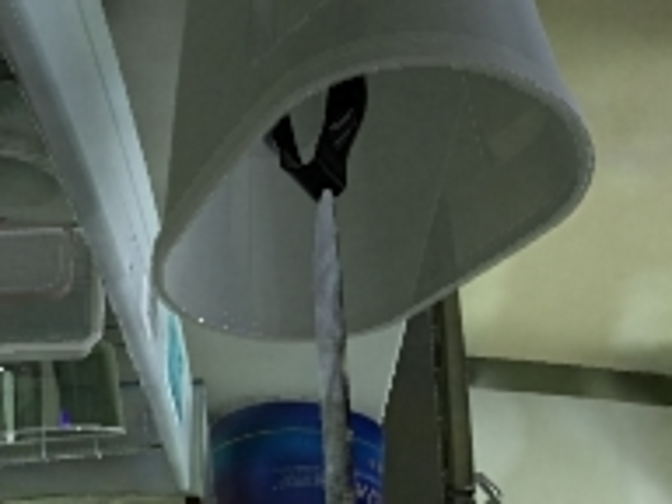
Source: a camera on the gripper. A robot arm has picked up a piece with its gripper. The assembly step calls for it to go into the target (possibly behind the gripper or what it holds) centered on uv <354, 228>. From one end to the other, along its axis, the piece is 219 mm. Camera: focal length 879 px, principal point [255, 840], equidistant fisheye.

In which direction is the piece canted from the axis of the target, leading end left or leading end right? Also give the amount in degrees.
Left, 0.9°

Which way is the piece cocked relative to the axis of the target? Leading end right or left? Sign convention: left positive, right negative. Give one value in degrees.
0.9
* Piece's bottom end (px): [324, 194]
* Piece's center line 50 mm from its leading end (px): [332, 308]
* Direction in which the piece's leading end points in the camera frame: [0.00, -0.99, 0.16]

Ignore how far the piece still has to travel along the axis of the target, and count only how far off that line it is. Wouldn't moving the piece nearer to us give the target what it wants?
No
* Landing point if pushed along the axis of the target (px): [324, 191]

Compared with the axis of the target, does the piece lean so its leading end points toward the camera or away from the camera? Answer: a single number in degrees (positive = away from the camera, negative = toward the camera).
13.0

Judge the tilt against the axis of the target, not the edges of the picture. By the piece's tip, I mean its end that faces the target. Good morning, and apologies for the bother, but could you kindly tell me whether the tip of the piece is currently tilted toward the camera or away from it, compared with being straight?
Away
